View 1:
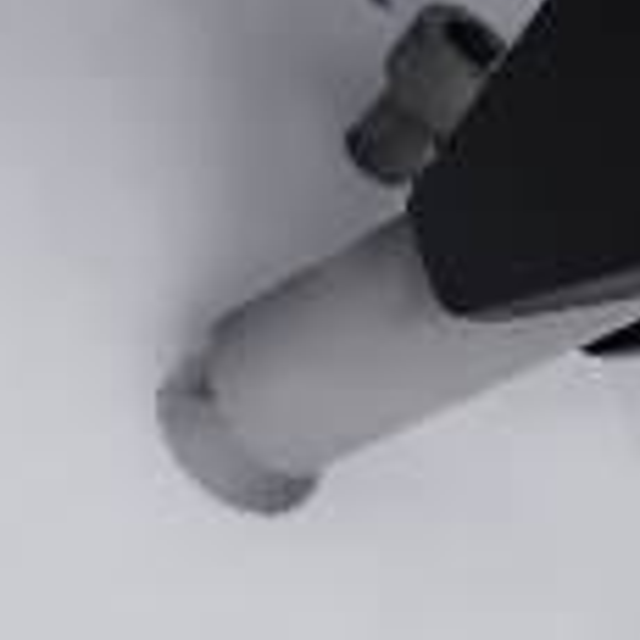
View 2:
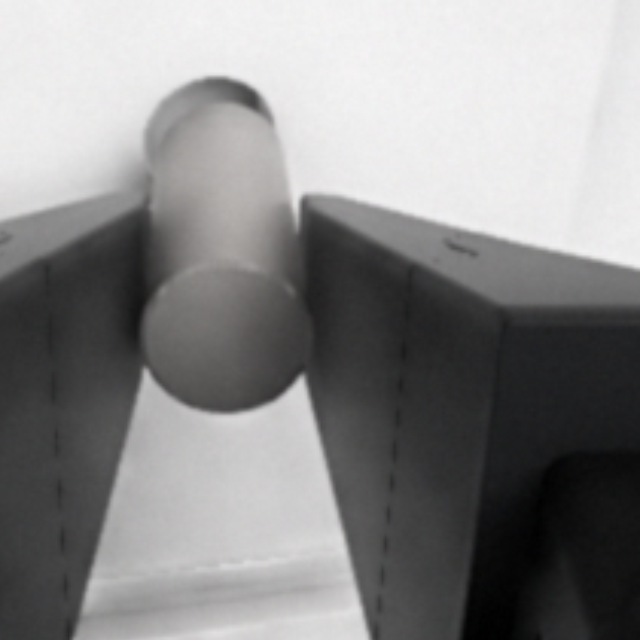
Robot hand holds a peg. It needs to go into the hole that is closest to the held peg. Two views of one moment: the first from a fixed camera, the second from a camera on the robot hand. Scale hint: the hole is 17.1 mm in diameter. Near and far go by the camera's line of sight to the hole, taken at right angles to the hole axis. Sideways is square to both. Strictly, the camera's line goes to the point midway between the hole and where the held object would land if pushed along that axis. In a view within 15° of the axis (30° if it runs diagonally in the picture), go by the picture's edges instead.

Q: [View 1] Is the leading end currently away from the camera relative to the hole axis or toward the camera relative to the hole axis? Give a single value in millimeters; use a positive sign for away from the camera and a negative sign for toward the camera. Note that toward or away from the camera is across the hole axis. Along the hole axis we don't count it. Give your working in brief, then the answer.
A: View 1: leading end at [268, 393], hole at [242, 430]
View 2: leading end at [221, 163], hole at [209, 139]
Let g be the gap along the axis, d the offset away from view 1's camera, and s the offset to the right in view 1
s ≈ -0.6 mm
In view 1 it looks 4.0 mm out along the axis: 0.72 g + 0.7 d = 4.0
In view 2 it looks -0.1 mm across the axis (right is positive): -0.98 d - 0.19 s = -0.1
Solving: g = 5.3 mm, d = 0.2 mm
Answer: +0.2

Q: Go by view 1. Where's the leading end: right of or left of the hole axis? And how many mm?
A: left, 0.6 mm

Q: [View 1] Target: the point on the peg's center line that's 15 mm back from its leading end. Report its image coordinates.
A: [397, 326]

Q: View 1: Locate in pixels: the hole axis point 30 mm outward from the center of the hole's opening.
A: [427, 230]

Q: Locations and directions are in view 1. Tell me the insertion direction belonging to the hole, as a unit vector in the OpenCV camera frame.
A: [-0.43, 0.52, 0.73]

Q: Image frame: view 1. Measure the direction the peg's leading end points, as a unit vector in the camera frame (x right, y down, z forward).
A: [-0.66, 0.36, 0.66]

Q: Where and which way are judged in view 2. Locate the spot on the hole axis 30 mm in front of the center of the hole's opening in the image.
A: [274, 267]

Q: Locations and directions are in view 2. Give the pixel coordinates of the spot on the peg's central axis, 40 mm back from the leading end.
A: [225, 299]

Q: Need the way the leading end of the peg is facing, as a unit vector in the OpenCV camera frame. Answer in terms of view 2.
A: [0.01, -0.37, 0.93]

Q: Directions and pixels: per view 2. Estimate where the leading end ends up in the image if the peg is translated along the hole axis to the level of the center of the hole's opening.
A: [210, 142]

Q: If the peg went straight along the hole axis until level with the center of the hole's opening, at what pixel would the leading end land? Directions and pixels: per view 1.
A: [238, 425]
